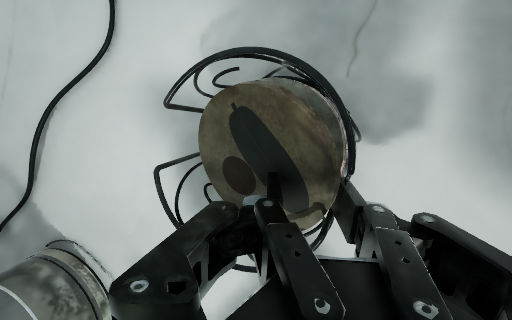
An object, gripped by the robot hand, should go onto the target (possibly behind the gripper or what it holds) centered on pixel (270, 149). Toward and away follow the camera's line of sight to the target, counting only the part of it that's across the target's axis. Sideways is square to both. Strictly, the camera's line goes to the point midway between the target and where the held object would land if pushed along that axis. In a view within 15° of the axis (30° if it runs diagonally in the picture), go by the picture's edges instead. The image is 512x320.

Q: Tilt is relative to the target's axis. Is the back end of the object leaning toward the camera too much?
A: No
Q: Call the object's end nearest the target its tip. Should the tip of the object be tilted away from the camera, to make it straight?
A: Yes
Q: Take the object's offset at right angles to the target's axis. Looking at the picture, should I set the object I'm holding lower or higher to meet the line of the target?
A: higher
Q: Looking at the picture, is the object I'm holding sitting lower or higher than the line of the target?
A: lower
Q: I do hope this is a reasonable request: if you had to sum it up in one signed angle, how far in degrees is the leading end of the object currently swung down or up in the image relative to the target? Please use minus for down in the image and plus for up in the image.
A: +6°
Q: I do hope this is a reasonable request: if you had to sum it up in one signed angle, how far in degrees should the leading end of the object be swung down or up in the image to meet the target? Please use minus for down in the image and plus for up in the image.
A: -6°
